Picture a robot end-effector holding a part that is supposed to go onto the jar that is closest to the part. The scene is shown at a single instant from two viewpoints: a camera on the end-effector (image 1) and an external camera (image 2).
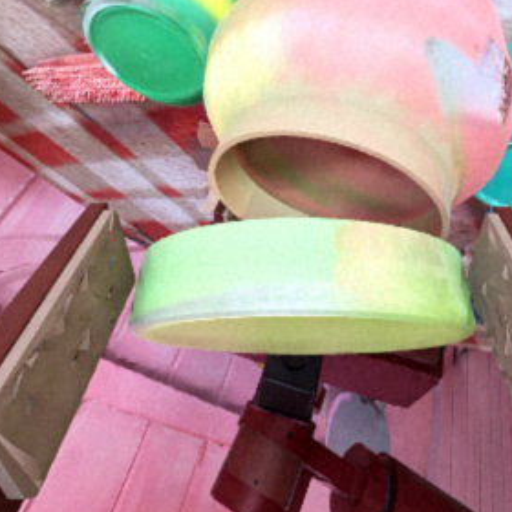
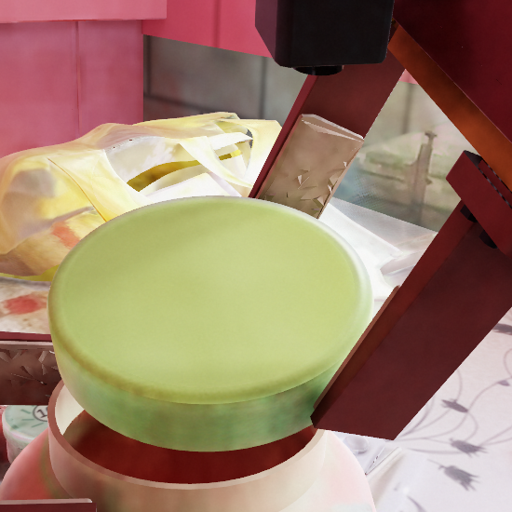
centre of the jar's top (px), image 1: (322, 210)
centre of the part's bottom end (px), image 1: (303, 272)
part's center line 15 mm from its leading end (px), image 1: (302, 334)
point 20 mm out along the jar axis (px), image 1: (305, 270)
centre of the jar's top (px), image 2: (191, 399)
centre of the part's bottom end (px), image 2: (214, 327)
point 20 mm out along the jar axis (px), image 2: (193, 337)
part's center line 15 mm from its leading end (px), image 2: (213, 285)
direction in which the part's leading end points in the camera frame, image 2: [-0.04, 0.76, 0.65]
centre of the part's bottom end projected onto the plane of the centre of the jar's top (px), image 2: (211, 398)
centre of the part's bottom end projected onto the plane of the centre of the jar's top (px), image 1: (323, 201)

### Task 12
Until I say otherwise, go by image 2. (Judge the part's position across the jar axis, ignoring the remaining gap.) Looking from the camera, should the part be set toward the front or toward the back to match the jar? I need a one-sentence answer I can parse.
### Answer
It should be set toward the front.

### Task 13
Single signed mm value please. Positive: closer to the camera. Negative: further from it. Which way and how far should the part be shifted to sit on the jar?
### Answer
0.9

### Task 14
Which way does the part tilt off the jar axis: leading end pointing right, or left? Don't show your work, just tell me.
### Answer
right

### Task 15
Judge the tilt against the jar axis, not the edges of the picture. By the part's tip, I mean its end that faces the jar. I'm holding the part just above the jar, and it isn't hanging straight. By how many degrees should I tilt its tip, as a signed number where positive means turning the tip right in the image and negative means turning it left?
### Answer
-3.3°

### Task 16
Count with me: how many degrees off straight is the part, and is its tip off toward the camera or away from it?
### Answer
16.0 degrees, away from the camera.

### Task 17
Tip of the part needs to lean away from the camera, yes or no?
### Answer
No

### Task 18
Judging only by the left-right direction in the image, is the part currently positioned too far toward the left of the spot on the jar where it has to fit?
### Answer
No

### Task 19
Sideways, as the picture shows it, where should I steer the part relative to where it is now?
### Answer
Further left

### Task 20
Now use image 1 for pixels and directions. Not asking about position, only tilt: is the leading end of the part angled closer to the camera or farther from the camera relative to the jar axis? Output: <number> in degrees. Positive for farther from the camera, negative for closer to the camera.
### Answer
-4.8

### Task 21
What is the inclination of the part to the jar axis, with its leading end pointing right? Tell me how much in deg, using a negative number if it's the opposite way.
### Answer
-15.6

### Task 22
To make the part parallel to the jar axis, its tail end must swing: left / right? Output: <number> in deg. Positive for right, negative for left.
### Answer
-15.6
